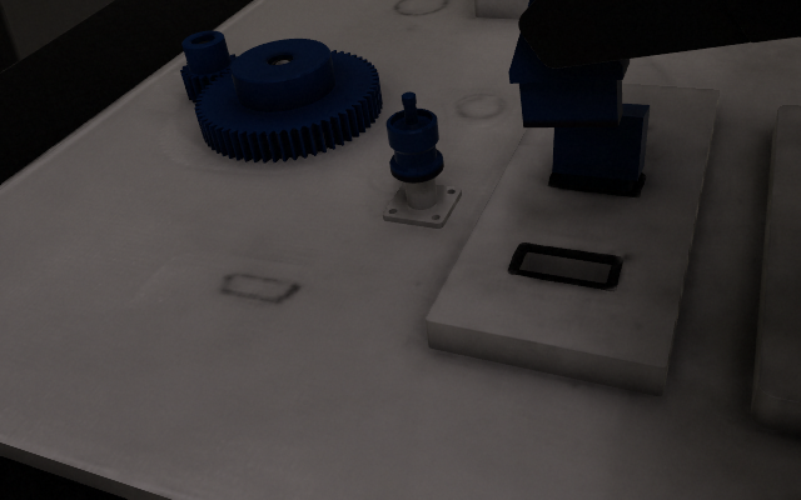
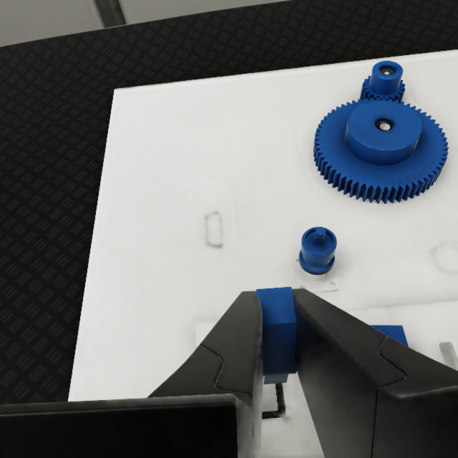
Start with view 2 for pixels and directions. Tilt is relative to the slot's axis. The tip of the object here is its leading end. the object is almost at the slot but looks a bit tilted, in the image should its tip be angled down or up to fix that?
its tip should be angled up.

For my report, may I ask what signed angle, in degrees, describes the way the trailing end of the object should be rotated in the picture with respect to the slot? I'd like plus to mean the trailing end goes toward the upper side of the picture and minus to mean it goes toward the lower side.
-6°

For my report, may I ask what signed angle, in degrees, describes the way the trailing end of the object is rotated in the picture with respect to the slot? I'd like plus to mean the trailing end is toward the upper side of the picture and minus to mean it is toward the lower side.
+6°

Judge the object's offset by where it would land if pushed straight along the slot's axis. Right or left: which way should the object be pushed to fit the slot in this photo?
It should be pushed to the left.

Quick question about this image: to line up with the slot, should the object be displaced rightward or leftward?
It should be displaced leftward.

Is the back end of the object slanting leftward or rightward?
It slants rightward.

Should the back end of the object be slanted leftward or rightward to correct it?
It should be slanted leftward.

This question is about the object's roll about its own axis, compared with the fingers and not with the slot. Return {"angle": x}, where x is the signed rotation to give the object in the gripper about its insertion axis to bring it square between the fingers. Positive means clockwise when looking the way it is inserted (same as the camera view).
{"angle": 2}
